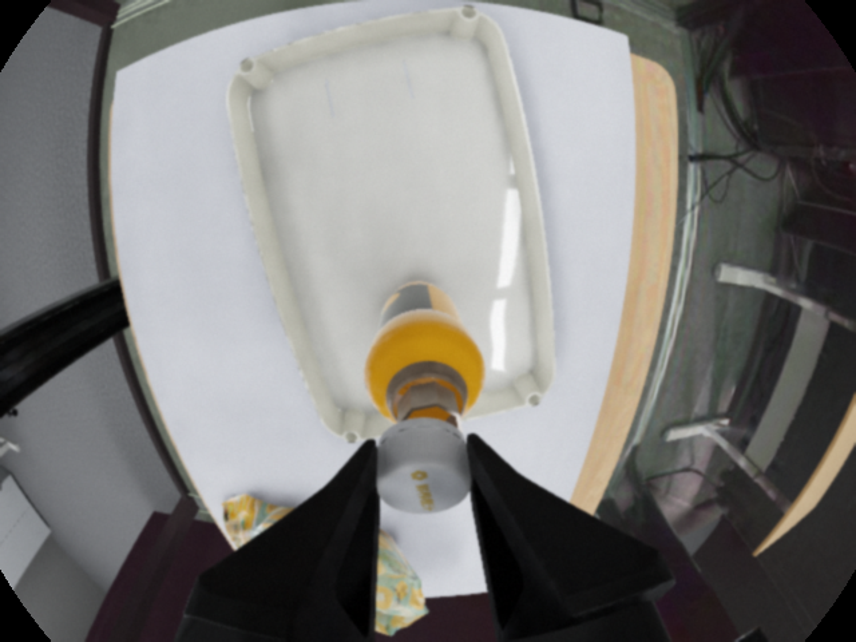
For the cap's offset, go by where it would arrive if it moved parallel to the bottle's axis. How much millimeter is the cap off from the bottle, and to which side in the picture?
4 mm to the left

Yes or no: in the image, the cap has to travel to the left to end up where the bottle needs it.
No

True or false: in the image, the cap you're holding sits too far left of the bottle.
True

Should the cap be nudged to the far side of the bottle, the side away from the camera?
Yes

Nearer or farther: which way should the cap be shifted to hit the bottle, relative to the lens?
Farther

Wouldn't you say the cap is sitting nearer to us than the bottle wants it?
Yes

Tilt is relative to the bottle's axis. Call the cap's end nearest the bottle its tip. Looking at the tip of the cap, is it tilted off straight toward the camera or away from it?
Toward
